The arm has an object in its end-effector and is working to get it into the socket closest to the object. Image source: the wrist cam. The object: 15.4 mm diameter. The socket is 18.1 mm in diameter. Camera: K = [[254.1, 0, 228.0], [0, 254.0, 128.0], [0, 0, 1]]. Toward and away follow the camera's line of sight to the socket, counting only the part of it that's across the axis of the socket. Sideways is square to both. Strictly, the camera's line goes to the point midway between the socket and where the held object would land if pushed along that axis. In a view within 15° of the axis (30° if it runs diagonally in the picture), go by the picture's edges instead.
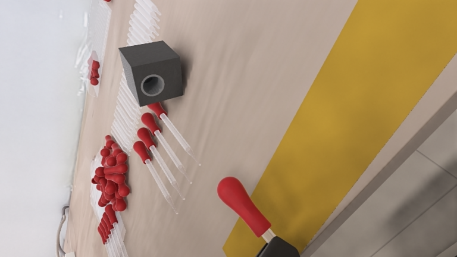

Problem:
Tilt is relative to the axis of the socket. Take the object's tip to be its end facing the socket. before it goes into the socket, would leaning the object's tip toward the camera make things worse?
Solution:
yes
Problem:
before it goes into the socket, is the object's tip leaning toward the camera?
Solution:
yes
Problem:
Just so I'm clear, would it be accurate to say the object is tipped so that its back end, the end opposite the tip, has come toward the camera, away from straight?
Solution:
No
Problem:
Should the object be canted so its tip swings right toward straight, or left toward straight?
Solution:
Right
